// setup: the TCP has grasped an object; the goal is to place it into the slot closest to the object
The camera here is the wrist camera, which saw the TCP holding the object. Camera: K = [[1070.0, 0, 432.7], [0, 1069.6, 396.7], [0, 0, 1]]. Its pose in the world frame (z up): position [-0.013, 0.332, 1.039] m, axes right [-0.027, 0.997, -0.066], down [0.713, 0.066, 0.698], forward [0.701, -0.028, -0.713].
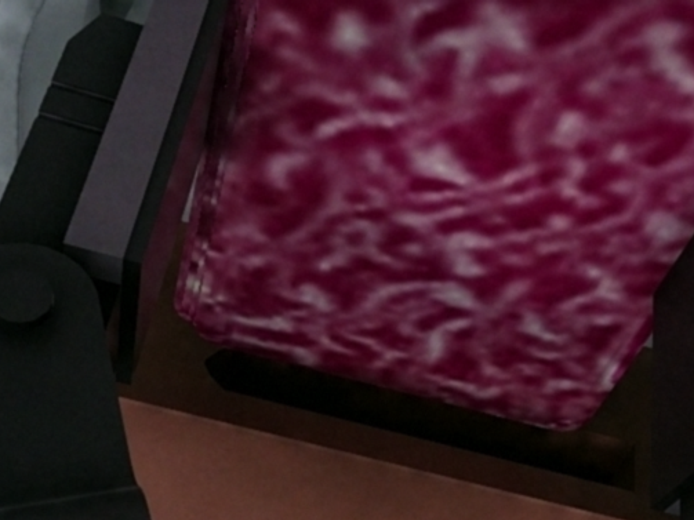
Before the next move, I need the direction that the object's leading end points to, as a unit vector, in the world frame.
[0.96, -0.27, -0.11]
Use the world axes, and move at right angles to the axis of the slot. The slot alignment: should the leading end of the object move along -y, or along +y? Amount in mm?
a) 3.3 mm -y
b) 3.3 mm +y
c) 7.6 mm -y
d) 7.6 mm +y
d
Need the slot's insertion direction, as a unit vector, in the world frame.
[0.97, -0.25, 0.00]
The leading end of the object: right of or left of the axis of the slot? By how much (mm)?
left, 7.9 mm
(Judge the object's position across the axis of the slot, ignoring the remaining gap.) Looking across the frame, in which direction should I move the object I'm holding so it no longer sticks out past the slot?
To the right.
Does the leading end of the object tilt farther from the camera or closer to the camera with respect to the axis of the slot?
farther
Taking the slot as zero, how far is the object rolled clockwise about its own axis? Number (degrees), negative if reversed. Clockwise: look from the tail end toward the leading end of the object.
-2
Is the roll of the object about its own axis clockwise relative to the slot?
no
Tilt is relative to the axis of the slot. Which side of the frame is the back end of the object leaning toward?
Right
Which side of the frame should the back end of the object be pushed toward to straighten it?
Left
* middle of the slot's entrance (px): (427,414)
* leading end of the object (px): (386,374)
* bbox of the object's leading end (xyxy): [197, 320, 572, 433]
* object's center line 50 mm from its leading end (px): (500,102)
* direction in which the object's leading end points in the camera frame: [-0.29, 0.58, 0.76]
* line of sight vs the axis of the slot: 46°
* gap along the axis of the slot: 5.2 mm
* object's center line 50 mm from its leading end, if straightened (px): (495,71)
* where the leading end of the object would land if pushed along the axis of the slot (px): (377,397)
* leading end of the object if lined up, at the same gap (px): (437,391)
